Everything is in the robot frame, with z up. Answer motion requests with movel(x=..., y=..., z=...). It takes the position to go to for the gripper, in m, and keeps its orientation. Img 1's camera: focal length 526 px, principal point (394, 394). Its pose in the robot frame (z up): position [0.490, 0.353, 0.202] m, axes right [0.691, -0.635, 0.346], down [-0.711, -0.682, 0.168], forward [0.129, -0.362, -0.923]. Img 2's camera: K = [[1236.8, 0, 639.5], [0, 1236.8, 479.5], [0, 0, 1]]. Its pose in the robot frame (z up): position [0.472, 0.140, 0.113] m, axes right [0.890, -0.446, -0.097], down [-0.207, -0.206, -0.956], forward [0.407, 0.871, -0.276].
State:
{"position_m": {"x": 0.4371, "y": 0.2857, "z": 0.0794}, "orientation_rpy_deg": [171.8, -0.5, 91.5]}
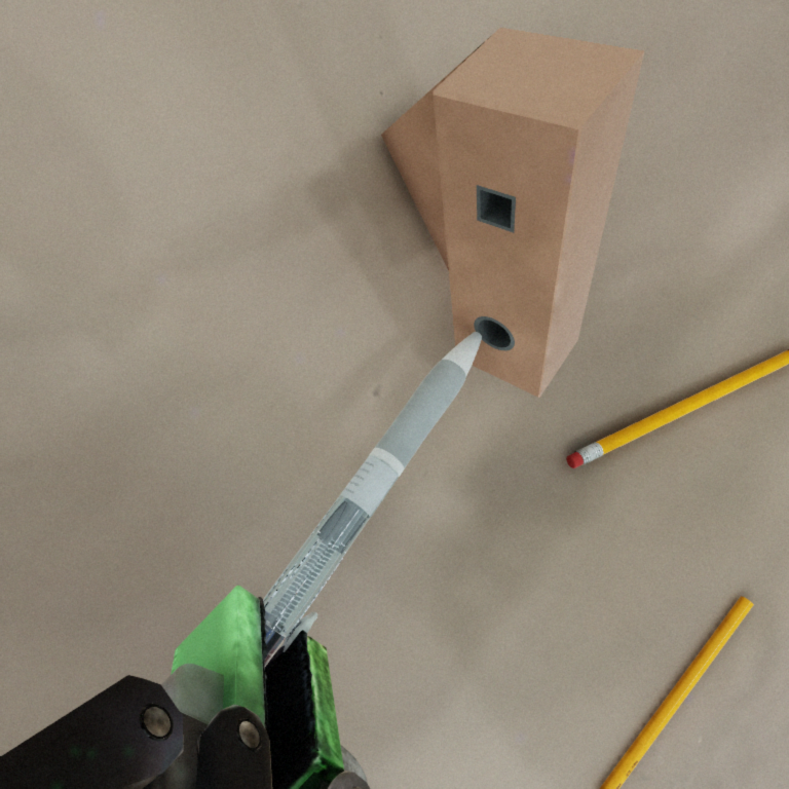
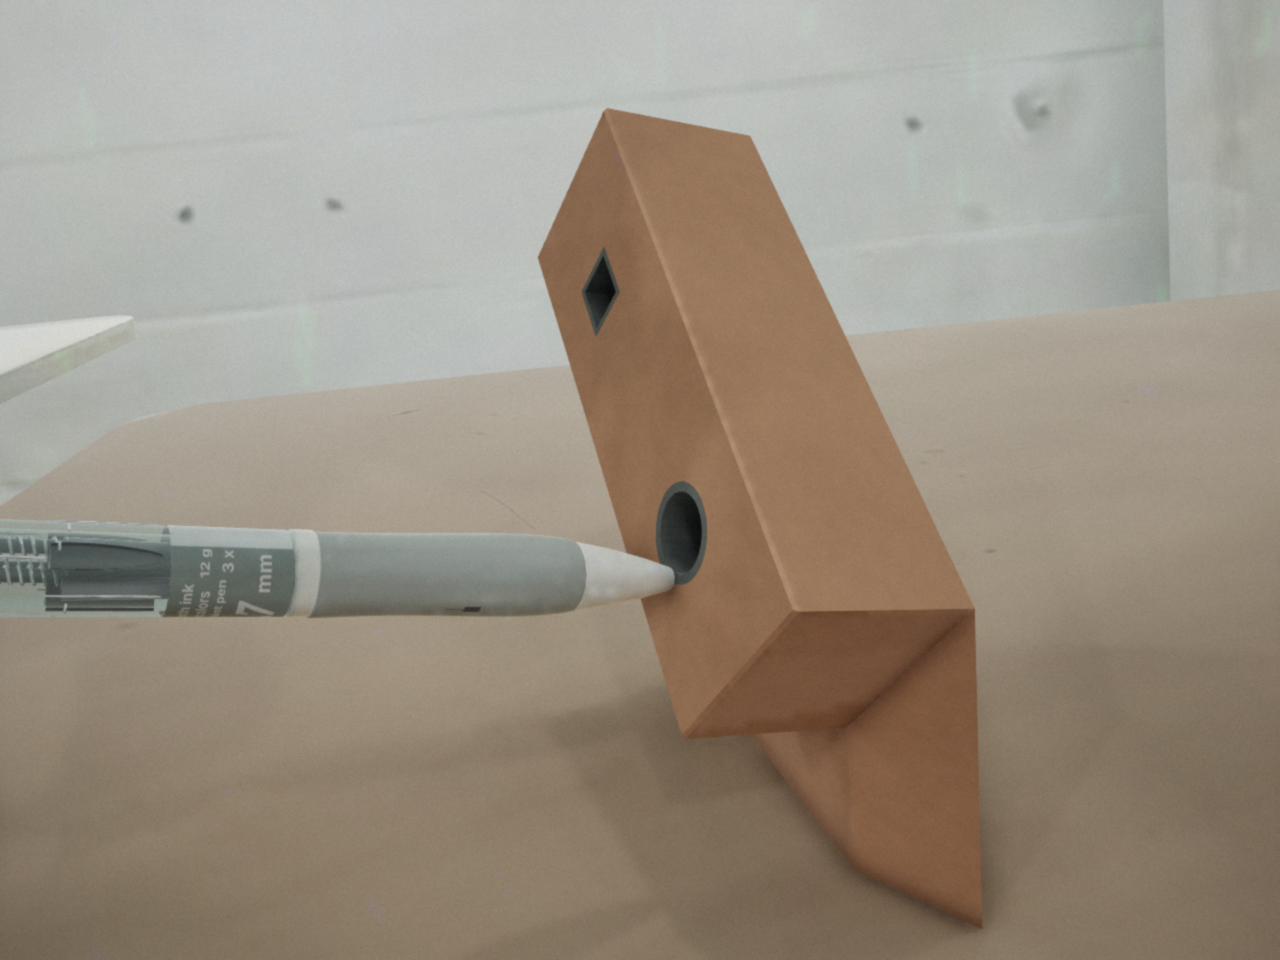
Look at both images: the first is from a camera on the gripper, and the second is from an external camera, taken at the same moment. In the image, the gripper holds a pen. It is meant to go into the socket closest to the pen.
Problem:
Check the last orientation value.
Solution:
[171.8, -0.5, 91.5]
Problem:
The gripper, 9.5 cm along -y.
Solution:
movel(x=0.4371, y=0.1907, z=0.0794)
